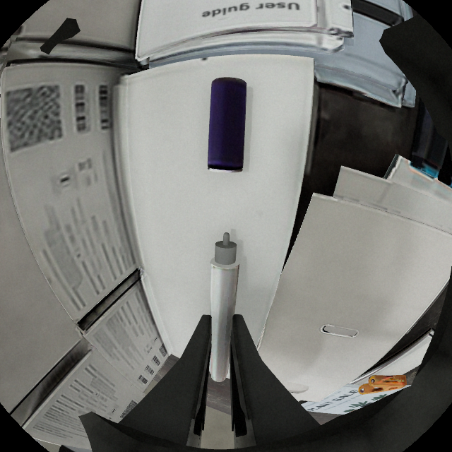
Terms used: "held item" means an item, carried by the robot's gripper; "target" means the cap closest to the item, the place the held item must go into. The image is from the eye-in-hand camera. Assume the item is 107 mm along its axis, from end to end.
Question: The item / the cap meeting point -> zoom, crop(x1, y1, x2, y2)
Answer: crop(160, 120, 320, 280)
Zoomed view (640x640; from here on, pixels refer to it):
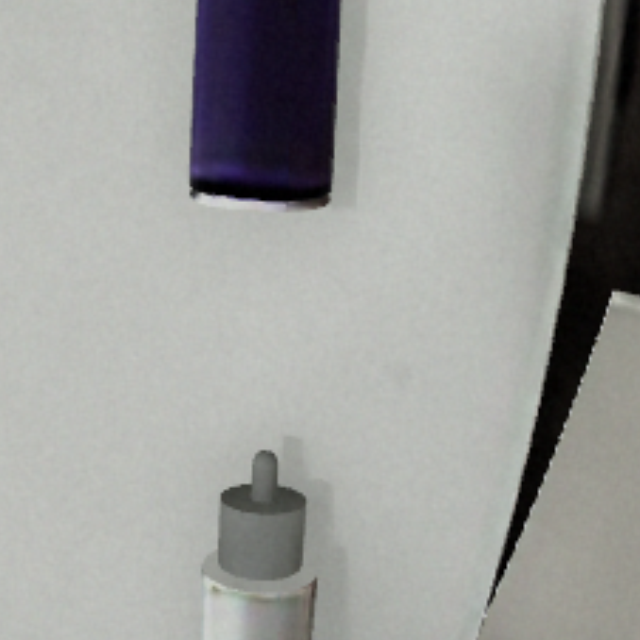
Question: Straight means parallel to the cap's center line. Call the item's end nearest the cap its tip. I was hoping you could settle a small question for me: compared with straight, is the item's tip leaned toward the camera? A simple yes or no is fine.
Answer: No
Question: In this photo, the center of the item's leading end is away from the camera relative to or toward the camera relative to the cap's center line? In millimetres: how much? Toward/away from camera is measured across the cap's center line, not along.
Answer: Toward, 0.1 mm
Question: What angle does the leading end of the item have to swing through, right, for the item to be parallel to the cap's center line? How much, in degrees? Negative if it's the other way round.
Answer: 0
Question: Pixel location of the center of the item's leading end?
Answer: [265, 450]
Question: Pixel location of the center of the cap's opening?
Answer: [259, 196]
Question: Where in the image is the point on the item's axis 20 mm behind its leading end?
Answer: [256, 618]
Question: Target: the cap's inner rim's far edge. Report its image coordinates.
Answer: [261, 185]
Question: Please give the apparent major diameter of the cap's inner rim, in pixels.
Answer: 117 px
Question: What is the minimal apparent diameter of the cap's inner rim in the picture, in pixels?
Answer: 24 px
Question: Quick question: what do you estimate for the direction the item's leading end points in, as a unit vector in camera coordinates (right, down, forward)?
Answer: [0.05, -0.96, -0.26]
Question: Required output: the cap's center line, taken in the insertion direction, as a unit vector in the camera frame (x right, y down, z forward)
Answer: [0.05, -0.88, -0.47]
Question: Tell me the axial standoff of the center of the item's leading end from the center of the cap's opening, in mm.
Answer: 26.5 mm
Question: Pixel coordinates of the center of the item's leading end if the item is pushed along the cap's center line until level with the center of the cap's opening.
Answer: [279, 197]
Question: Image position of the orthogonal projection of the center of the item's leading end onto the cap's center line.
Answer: [248, 448]
